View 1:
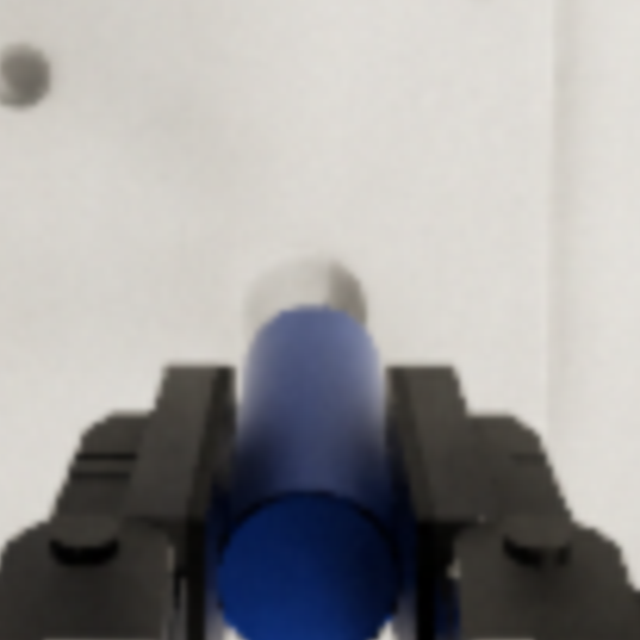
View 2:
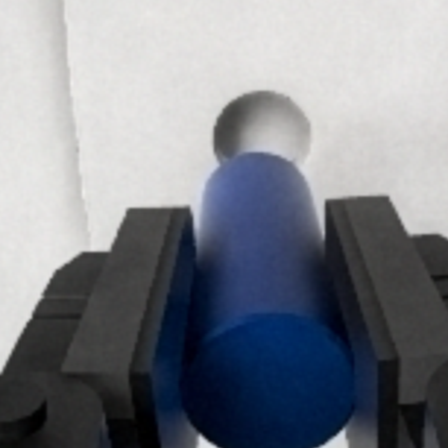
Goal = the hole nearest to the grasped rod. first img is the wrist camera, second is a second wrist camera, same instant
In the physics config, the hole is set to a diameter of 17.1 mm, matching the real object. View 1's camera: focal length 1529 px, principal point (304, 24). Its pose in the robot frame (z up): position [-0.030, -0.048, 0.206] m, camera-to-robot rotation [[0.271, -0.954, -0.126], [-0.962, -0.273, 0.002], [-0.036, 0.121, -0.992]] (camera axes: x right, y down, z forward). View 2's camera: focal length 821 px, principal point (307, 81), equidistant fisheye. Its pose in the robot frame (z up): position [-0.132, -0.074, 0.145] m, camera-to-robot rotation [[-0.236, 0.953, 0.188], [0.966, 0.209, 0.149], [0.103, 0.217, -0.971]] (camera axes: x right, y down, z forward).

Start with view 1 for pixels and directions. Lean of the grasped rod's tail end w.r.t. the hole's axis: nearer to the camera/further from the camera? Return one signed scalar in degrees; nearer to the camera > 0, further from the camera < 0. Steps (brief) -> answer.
If it were straight, the grasped rod would be seen about 20° from end-on
It's seen about 21° from end-on
Its tail end leans 21 - 20 = 1° further from the camera, so its leading end points nearer to the camera
Answer: -1
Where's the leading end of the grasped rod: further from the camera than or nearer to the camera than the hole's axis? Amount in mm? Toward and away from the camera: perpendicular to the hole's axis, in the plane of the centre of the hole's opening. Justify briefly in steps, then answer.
View 1: leading end at (312, 370), hole at (301, 313)
View 2: leading end at (257, 204), hole at (262, 139)
Let g be the gap along the axis, d the offset away from view 1's camera, and s the offset to the right in view 1
s ≈ 2.1 mm
In view 1 it looks 6.3 mm out along the axis: 0.31 g + 0.95 d - 0.02 s = 6.3
In view 2 it looks 9.1 mm out along the axis: 0.29 g - 0.93 d - 0.21 s = 9.1
Solving: g = 26.5 mm, d = -2.0 mm
Answer: Nearer, 2.0 mm
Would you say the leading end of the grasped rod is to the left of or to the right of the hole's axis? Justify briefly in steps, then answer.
Leading end at (312, 370), hole at (301, 313)
Gap along the axis ≈ 26.7 mm
Pushed straight in, it lands at (318, 301)
Its miss has a component of 15.5 px to the right
Scale that way ≈ 7.46 px/mm
Offset = 15.5 / 7.46 = 2.1 mm
Answer: Right
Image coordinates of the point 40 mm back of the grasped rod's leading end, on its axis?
(308, 530)
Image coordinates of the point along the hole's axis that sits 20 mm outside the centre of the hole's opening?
(295, 364)
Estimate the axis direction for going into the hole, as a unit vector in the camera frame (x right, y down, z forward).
[0.04, -0.12, 0.99]
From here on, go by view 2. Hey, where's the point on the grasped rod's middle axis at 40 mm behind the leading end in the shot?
(266, 343)
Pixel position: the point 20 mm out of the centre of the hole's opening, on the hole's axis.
(269, 177)
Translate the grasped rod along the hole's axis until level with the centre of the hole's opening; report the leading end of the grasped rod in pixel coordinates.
(250, 149)
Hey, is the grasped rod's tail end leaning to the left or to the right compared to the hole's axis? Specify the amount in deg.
Left, 1°
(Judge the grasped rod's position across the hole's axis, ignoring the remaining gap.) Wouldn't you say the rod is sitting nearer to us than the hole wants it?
No
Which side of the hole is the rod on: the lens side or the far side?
the far side
